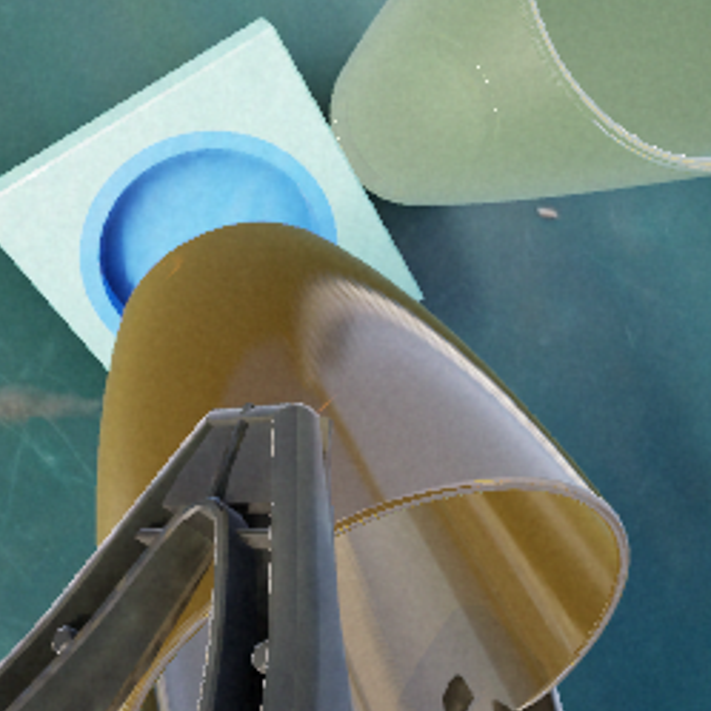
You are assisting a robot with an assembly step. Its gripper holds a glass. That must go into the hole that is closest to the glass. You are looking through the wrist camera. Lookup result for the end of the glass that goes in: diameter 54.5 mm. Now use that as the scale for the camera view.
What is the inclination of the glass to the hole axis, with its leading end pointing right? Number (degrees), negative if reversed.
-1
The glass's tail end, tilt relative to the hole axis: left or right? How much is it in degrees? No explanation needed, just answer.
1° right
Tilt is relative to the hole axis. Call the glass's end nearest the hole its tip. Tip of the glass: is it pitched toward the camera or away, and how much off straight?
Toward, 13°
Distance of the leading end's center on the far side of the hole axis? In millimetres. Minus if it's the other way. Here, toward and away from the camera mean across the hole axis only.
-10.9
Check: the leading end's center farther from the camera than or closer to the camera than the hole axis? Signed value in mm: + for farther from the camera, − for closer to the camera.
-10.9
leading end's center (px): (242, 322)
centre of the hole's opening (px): (214, 257)
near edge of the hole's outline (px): (173, 155)
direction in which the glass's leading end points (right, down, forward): [-0.38, -0.59, 0.71]
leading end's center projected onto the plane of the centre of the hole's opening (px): (201, 220)
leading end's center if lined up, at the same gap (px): (258, 366)
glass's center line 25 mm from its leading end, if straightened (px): (267, 383)
